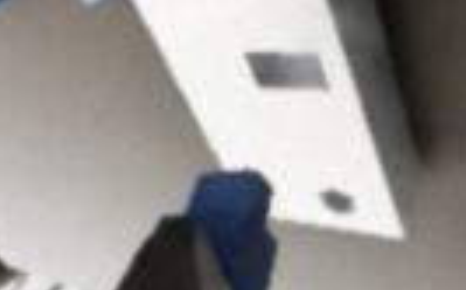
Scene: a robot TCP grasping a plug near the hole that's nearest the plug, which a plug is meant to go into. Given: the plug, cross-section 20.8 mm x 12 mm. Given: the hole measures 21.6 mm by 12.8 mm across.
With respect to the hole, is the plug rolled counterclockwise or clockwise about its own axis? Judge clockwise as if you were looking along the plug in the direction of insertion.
counterclockwise
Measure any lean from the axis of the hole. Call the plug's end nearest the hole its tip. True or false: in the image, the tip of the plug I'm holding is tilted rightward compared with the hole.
False
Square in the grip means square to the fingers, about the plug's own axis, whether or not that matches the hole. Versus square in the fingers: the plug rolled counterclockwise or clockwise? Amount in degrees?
clockwise, 7°
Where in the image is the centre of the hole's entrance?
x=286, y=71
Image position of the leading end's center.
x=232, y=182
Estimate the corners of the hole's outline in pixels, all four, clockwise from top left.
x=242, y=52, x=316, y=50, x=331, y=90, x=258, y=89
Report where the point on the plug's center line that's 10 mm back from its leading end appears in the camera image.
x=219, y=226
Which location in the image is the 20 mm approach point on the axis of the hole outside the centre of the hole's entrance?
x=254, y=125
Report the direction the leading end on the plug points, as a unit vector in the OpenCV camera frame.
[0.22, -0.65, 0.73]
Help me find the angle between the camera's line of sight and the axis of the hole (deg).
47°
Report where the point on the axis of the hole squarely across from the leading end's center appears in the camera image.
x=223, y=177
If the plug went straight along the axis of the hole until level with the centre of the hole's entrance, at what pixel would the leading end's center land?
x=293, y=74
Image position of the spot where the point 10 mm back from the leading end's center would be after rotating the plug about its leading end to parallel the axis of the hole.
x=209, y=222
